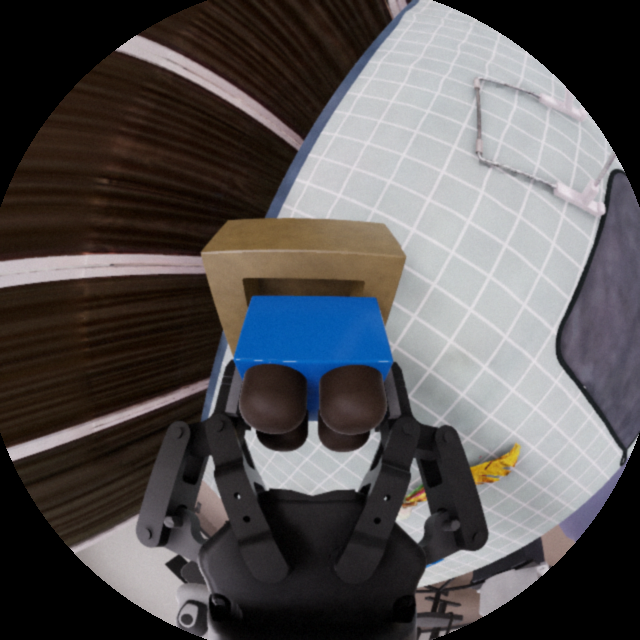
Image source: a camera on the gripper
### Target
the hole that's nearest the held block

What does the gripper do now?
Shift the held block 6.4 mm left and 2.8 mm to the near side. Then slide it straight in.

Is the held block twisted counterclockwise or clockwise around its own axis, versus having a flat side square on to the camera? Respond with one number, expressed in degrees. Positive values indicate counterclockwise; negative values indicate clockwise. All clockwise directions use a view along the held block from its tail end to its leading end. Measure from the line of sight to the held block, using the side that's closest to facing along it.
0

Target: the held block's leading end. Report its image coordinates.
(313, 338)

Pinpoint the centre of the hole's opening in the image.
(303, 323)

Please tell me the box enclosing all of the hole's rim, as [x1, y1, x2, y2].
[241, 278, 365, 356]

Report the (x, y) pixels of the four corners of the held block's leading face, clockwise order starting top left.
(251, 295), (377, 297), (359, 368), (268, 367)

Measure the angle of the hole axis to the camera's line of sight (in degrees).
45 degrees

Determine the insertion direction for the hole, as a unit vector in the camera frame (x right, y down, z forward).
[-0.02, -0.69, 0.72]

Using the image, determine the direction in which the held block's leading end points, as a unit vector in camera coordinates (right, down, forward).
[-0.01, -0.70, 0.71]

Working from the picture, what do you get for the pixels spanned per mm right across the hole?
1.7

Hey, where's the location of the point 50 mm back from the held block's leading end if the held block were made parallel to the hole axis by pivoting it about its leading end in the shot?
(313, 421)

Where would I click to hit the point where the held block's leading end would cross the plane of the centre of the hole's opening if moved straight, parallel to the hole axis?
(313, 327)
